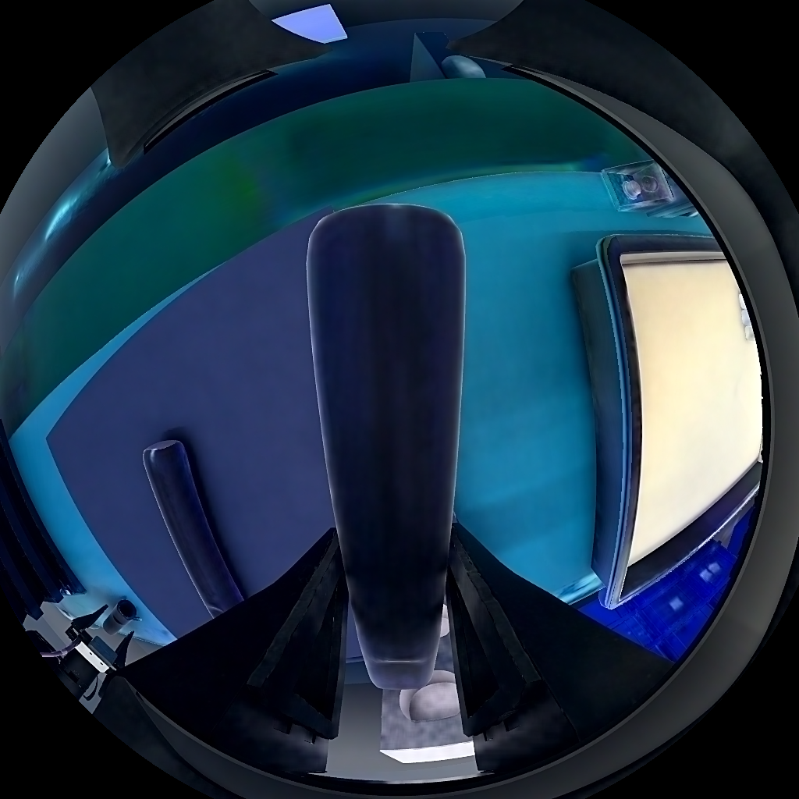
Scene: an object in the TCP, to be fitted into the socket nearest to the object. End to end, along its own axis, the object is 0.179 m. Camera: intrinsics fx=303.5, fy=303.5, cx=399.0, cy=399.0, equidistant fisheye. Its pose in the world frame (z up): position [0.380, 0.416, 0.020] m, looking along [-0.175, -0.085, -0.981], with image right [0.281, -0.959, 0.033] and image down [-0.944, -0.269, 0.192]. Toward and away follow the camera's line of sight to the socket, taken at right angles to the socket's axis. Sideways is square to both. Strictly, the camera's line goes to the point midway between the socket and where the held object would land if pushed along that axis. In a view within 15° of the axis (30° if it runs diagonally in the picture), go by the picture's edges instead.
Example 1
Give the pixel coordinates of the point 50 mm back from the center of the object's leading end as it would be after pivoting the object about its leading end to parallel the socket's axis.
(366, 614)

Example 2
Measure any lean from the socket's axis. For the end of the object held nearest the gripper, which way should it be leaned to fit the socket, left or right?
left

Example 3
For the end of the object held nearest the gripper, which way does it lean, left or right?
right

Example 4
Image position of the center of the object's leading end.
(400, 666)

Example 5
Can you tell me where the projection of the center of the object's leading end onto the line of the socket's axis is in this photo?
(425, 686)

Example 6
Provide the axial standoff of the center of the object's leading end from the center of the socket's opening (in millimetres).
15.6 mm

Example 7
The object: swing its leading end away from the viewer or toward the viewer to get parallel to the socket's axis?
Toward

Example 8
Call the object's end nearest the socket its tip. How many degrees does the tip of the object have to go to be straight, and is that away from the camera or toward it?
12.7°, toward the camera

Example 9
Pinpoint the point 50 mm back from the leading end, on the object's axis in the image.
(398, 623)

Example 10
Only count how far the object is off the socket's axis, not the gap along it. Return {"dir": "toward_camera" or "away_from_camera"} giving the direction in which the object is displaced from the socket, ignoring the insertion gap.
{"dir": "away_from_camera"}

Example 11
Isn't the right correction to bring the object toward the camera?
Yes

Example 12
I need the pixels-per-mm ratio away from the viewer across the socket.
1.6

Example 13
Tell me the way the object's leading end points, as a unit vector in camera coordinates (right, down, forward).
[0.02, 0.95, 0.31]

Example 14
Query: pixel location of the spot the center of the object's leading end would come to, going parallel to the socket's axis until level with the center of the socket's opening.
(408, 678)

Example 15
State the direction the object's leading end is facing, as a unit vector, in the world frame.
[-0.95, -0.30, -0.12]

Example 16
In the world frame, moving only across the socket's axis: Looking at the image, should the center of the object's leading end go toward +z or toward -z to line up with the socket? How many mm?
+z, 14.4 mm

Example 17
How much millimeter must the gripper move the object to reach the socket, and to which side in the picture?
4.3 mm to the right

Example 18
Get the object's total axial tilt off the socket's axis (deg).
16.4°
